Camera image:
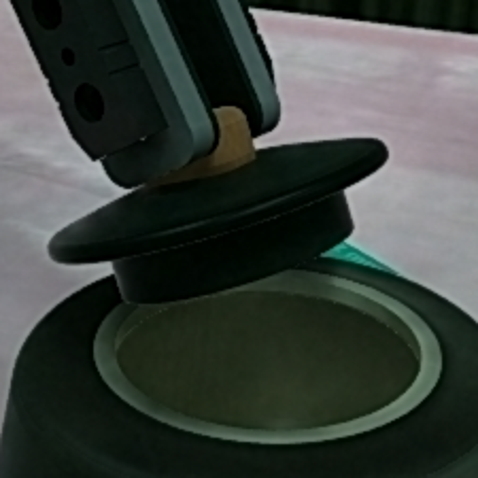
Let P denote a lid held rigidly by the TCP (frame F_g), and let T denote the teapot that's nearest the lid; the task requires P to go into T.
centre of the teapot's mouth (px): (270, 343)
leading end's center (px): (239, 261)
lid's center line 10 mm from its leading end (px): (223, 207)
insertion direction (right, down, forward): [-0.09, 0.93, 0.37]
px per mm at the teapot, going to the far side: 2.9
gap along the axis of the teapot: 11 mm
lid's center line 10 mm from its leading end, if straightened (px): (242, 209)
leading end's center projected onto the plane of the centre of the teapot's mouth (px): (236, 318)
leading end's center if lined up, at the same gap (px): (273, 285)

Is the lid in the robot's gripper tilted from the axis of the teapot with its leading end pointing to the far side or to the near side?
near side

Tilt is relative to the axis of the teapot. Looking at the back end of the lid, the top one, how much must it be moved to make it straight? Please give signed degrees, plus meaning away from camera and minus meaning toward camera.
-15°

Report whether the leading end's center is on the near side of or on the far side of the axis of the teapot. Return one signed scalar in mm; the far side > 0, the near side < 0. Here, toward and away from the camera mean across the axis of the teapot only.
9

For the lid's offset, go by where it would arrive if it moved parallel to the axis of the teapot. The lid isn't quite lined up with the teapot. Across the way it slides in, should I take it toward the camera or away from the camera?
toward

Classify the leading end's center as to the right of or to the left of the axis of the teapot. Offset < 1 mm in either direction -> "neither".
left

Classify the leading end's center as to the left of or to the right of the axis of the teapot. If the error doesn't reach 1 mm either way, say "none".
left
